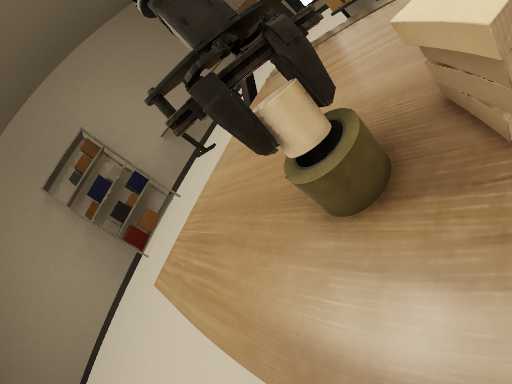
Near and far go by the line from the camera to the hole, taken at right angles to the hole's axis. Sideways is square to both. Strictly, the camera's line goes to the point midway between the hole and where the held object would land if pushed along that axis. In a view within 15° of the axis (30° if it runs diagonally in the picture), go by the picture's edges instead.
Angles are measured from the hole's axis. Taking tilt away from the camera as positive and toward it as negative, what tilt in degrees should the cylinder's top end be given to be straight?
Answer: -9.0°
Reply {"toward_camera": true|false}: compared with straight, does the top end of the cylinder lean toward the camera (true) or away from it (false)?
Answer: {"toward_camera": false}
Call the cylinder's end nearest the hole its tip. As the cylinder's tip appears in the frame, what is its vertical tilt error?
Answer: Tip tilted down
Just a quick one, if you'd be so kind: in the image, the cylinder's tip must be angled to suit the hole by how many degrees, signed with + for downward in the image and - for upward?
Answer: -8.0°
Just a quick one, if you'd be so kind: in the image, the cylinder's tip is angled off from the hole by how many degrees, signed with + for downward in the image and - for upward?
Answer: +8.0°
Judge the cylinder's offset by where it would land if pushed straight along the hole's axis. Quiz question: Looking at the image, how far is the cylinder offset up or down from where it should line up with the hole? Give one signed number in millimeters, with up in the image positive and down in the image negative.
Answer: -2.6 mm
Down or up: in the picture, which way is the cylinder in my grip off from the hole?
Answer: down
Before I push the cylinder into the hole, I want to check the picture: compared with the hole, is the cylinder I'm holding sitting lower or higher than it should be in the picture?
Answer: lower
